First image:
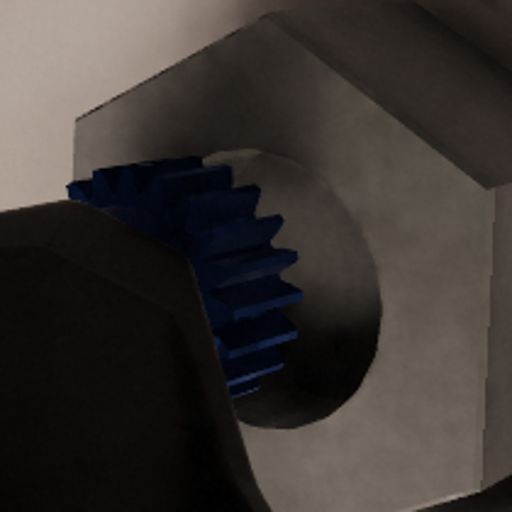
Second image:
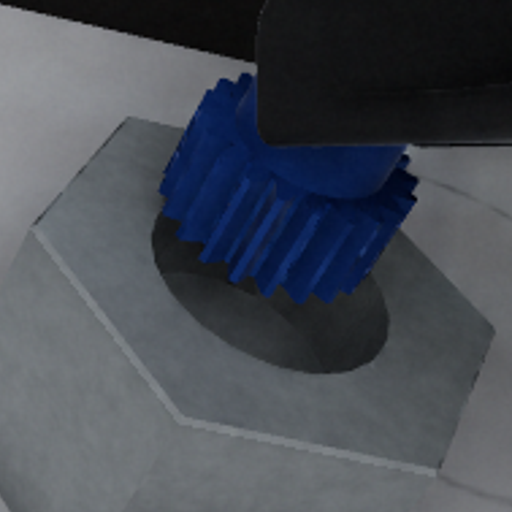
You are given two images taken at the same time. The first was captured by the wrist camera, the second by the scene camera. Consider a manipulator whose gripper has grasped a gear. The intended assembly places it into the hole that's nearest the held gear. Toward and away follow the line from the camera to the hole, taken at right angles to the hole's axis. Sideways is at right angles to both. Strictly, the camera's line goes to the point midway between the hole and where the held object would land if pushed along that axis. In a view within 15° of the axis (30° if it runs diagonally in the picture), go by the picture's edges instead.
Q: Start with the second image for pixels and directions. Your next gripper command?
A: Move the gear 3.4 mm right. Then slide it straight in.
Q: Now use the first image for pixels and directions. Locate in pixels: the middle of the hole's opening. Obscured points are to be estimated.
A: (254, 288)
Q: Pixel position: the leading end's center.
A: (197, 277)
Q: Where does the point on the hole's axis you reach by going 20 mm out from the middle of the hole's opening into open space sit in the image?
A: (124, 326)
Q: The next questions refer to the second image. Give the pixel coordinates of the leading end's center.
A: (262, 224)
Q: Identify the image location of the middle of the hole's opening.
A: (270, 277)
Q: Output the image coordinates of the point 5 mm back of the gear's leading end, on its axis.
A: (284, 187)
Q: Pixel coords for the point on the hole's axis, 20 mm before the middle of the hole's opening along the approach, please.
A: (364, 130)
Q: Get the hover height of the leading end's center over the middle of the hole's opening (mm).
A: 4.4 mm
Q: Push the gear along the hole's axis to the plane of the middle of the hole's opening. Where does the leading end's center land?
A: (244, 254)
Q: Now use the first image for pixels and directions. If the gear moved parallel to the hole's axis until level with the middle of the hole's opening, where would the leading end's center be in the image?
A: (223, 269)
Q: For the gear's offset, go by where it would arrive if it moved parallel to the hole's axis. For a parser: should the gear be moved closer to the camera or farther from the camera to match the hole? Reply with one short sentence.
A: It should be moved closer to the camera.
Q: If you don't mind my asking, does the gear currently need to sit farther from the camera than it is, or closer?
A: closer
